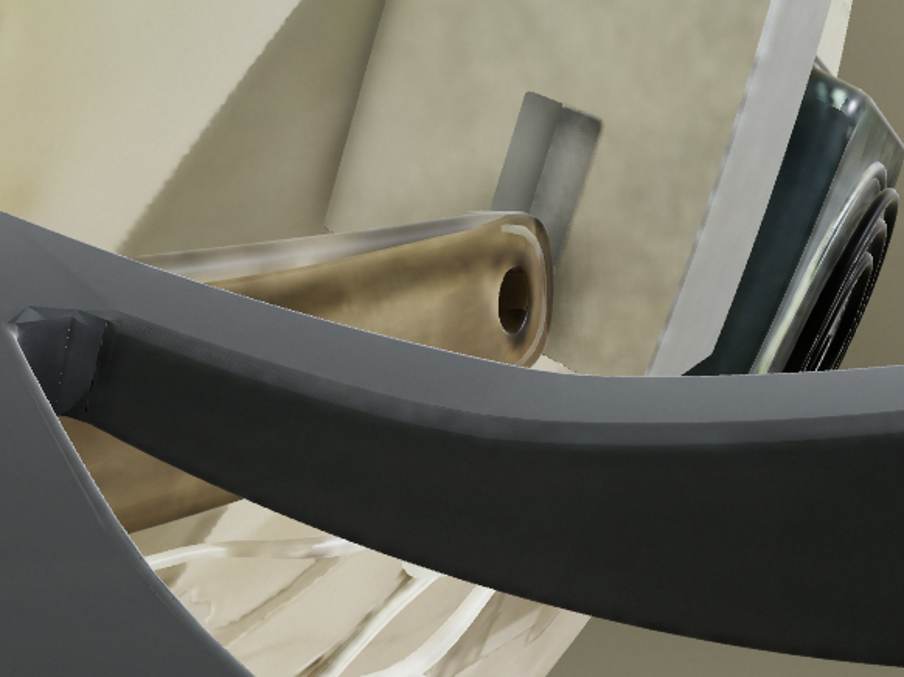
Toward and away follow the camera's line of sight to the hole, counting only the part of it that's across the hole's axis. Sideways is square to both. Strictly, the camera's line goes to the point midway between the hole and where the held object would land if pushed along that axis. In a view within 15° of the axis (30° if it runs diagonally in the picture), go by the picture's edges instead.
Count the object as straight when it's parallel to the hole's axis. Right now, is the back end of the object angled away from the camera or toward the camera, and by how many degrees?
Toward the camera, 6 degrees

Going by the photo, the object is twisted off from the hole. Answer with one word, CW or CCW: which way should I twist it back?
CW

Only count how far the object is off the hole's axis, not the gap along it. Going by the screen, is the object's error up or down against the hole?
The error is down on the screen.
